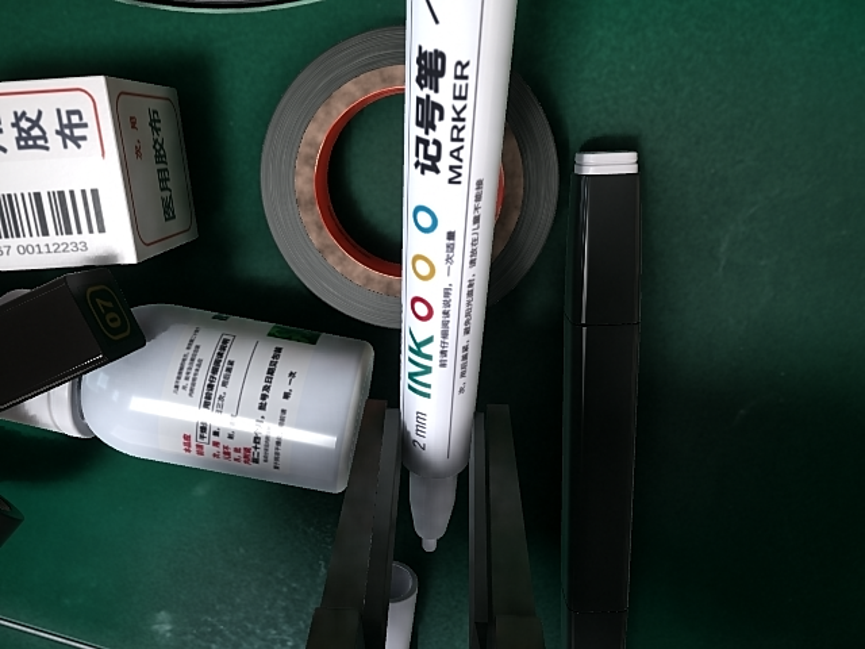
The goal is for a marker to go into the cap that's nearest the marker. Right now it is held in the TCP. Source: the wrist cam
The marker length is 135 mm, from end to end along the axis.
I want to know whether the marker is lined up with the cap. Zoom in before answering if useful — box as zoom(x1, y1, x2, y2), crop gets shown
zoom(260, 329, 580, 649)
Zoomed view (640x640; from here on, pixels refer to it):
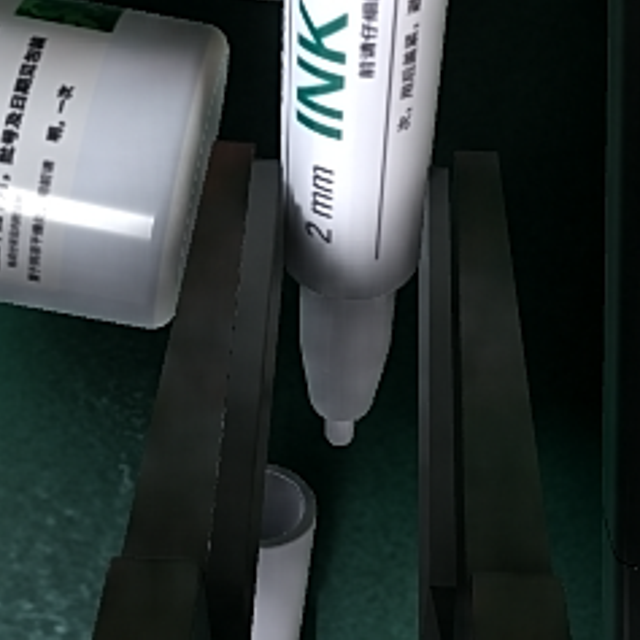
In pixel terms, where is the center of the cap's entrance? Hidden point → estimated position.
[259, 503]
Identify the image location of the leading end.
[338, 440]
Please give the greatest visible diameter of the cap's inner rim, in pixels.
88
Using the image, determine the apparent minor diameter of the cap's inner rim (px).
67
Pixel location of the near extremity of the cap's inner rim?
[254, 538]
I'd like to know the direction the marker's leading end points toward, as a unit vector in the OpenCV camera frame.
[-0.04, 0.81, 0.59]
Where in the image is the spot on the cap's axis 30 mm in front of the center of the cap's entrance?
[278, 310]
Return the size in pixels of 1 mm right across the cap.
7.9
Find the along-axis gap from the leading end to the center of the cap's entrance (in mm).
16.2
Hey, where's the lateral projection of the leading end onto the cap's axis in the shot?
[269, 403]
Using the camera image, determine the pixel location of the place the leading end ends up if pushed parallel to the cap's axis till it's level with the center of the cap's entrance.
[325, 542]
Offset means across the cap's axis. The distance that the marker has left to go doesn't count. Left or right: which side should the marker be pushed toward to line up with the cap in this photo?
left
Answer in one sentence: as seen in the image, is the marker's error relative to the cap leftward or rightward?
Its error is rightward.
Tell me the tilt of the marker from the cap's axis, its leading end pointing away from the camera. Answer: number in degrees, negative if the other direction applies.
+12
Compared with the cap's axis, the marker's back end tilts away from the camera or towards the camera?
towards
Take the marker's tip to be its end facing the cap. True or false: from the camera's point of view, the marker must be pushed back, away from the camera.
True
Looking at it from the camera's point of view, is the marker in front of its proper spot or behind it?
front
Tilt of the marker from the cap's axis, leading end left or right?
right
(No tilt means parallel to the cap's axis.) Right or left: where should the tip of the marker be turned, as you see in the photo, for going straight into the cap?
left
